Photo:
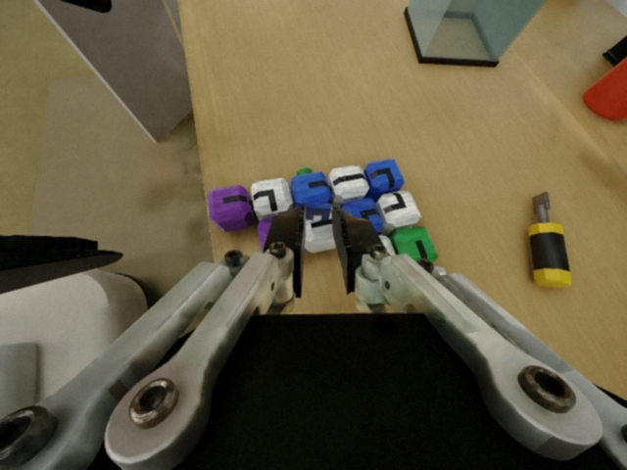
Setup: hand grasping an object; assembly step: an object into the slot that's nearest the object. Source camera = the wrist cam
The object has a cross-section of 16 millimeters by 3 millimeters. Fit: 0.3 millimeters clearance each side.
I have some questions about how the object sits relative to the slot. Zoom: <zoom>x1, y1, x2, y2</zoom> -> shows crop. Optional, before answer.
<zoom>260, 160, 360, 260</zoom>
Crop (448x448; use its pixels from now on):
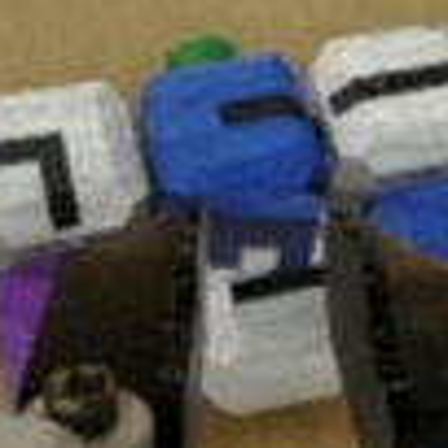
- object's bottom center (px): [258, 266]
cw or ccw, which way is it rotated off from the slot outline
cw
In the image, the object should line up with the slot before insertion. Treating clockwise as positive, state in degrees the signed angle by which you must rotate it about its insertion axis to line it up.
-14°
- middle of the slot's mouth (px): [283, 281]
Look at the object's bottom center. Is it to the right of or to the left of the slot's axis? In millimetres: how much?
left, 4.5 mm
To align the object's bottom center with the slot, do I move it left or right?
right
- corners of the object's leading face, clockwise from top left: [209, 260], [306, 260], [306, 273], [209, 272]
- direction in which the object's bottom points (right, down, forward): [-0.01, 0.30, 0.95]
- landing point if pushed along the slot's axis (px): [255, 279]
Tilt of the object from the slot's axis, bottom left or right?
right
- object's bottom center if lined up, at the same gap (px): [287, 268]
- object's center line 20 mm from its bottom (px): [262, 213]
